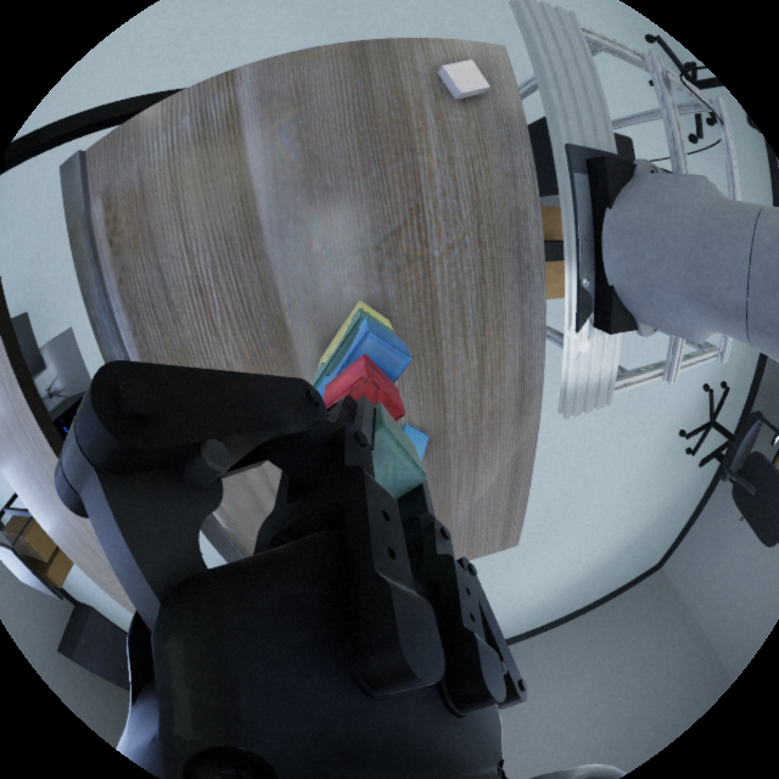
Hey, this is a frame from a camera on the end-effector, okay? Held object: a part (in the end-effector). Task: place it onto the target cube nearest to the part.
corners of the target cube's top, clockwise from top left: (320, 413), (367, 374), (406, 415), (361, 448)
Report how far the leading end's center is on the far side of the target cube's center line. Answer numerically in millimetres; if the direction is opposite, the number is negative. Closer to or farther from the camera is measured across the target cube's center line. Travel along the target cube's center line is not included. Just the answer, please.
8
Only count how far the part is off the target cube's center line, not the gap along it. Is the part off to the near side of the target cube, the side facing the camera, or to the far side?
far
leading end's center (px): (371, 443)
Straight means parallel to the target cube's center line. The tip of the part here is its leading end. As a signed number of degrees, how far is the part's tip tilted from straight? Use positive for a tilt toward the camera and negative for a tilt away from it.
-11.1°
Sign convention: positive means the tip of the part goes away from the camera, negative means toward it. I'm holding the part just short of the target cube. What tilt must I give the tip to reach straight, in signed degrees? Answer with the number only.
-11.1
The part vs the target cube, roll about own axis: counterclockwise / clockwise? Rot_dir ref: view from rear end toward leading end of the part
clockwise
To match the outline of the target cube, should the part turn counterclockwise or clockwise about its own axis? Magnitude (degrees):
counterclockwise, 5.2 degrees
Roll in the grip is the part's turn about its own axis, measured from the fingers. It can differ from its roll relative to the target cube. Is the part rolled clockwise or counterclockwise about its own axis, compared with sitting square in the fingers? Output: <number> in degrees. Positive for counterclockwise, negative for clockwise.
-0.7
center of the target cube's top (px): (364, 414)
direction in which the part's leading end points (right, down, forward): [-0.10, -0.26, 0.96]
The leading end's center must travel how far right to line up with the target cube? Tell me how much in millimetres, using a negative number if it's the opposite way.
-2
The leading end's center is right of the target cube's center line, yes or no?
yes
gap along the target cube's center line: 13 mm
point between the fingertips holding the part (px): (375, 452)
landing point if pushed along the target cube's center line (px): (369, 428)
